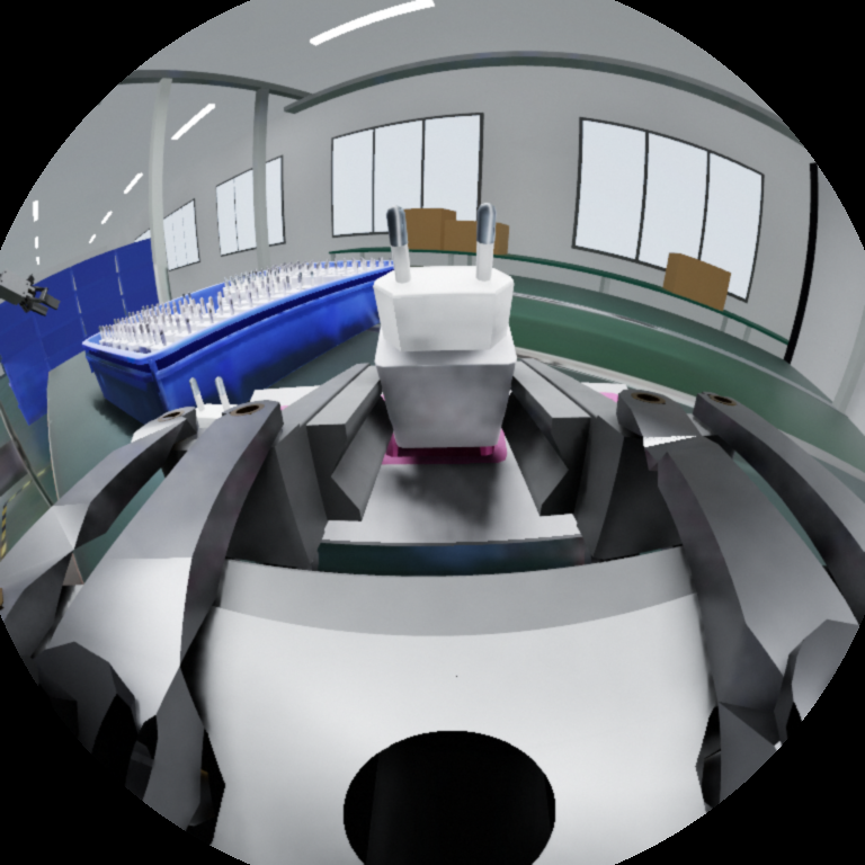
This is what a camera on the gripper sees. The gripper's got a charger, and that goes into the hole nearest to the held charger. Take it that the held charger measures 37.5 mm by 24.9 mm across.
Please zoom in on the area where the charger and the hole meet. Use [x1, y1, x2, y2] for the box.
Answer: [280, 140, 660, 520]
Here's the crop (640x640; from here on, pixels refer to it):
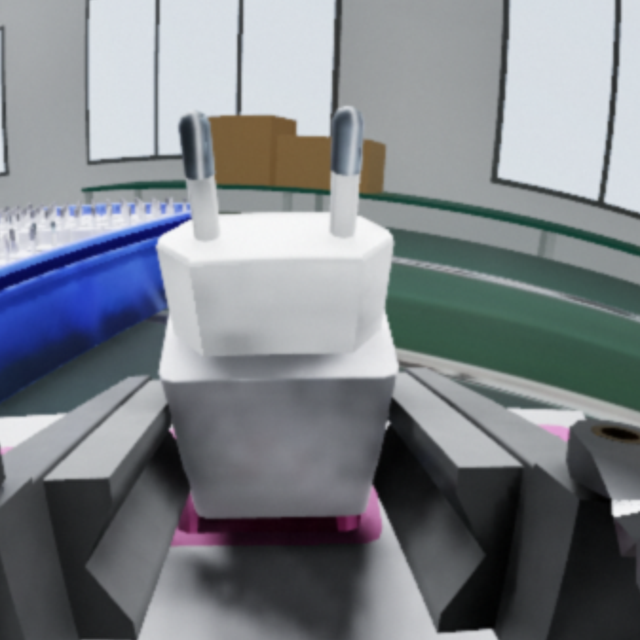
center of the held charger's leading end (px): (280, 471)
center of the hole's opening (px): (267, 479)
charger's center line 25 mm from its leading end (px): (279, 396)
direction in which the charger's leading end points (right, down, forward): [0.05, 0.54, 0.84]
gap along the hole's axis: 6.8 mm
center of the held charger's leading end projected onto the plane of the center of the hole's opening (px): (280, 488)
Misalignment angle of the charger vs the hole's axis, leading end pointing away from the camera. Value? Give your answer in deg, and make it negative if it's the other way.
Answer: 3
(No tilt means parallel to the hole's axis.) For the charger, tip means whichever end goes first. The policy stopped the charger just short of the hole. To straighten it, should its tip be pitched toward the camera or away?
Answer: Its tip should be pitched toward the camera.
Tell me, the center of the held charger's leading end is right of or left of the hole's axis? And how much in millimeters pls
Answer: 3.1 mm right
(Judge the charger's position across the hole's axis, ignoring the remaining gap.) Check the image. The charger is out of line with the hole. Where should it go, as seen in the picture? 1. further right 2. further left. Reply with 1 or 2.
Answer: 2
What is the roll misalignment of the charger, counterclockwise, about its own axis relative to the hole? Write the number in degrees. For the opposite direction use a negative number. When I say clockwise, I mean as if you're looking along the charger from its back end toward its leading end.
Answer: -1
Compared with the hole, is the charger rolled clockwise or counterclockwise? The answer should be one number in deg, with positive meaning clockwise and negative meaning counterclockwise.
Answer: 1
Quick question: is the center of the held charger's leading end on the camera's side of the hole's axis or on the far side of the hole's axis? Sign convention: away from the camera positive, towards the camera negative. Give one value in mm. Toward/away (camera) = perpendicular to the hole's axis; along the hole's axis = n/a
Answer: -2.9
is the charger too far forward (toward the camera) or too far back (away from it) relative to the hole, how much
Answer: too far forward, 2.9 mm
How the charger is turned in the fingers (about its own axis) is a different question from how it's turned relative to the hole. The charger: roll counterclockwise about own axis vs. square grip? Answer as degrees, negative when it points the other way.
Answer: 0
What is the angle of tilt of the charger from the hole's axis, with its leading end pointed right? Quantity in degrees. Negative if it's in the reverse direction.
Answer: 1
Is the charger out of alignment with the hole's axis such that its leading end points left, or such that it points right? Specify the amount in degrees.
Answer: 1 degree right
